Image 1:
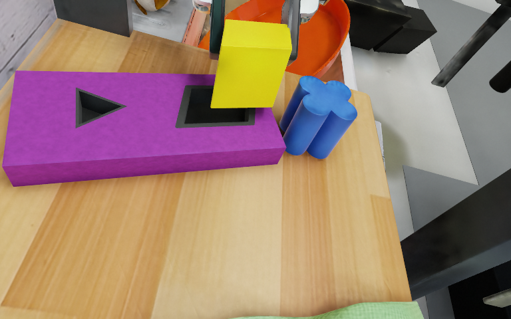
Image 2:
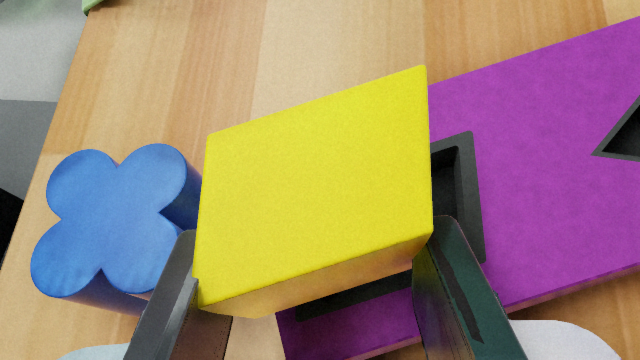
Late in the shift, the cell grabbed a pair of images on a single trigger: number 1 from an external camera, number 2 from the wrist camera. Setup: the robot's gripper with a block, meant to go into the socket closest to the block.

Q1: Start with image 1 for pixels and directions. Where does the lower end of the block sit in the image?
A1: (243, 93)
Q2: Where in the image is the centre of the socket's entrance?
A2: (219, 105)
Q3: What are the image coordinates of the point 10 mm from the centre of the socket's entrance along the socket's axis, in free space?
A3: (222, 93)
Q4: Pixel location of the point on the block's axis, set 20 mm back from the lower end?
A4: (250, 66)
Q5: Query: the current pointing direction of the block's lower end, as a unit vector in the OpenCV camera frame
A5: [-0.23, 0.67, 0.71]
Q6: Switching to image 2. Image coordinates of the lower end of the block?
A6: (334, 232)
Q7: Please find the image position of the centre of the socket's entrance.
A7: (388, 220)
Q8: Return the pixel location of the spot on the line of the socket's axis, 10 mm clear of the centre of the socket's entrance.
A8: (388, 207)
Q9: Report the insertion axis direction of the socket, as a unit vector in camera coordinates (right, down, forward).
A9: [0.15, 0.41, 0.90]
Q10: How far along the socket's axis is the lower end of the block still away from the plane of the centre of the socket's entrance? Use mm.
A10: 8.4 mm
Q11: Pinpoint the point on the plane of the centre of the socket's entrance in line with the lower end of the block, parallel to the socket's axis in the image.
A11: (338, 242)
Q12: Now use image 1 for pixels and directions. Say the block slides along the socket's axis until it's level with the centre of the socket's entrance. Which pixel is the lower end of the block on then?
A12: (240, 103)
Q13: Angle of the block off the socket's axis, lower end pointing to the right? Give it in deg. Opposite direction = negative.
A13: 2.8
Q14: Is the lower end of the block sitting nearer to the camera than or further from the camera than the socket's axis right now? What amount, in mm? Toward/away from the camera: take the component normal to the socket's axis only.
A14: Further, 7.0 mm
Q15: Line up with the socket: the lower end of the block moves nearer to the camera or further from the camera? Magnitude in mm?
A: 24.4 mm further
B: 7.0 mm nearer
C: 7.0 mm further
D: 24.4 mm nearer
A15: B
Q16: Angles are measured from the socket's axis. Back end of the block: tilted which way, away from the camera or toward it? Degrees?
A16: Away from the camera, 6.1°
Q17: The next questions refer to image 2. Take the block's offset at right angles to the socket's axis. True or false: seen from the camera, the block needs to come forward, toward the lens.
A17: False
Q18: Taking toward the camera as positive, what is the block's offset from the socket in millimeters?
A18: 2.9 mm
